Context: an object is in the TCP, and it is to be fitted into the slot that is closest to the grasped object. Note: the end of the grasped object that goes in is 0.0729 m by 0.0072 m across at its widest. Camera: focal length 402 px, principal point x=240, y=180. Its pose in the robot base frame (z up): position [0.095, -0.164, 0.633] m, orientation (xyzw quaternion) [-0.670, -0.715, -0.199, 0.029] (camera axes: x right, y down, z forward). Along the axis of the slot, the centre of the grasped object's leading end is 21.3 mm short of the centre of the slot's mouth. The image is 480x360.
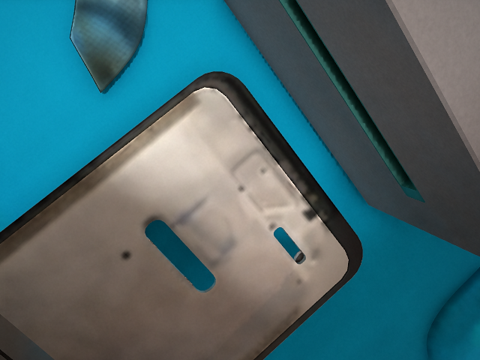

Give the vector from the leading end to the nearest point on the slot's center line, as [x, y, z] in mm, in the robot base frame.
[-6.4, -6.3, 3.4]
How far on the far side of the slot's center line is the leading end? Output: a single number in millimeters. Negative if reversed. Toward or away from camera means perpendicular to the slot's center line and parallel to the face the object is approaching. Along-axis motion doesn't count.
+6.9
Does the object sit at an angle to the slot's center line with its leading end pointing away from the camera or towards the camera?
away
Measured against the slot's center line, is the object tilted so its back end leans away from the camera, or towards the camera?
towards
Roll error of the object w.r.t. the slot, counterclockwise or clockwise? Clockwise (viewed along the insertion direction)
counterclockwise
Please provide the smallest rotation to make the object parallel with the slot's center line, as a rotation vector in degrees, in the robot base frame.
[2, 2, 2]
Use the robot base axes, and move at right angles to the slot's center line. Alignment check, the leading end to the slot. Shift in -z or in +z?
+z
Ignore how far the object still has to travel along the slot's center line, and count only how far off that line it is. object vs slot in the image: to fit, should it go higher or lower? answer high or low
high
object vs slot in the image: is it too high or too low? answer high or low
low
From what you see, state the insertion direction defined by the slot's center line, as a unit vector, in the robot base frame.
[-0.70, 0.72, 0.00]
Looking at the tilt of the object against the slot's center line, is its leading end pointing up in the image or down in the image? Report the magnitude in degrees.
0°
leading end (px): x=300, y=164
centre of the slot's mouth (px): x=346, y=91
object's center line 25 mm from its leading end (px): x=234, y=222
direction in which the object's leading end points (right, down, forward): [0.75, -0.65, 0.14]
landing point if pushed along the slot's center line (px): x=354, y=115
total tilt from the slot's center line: 4°
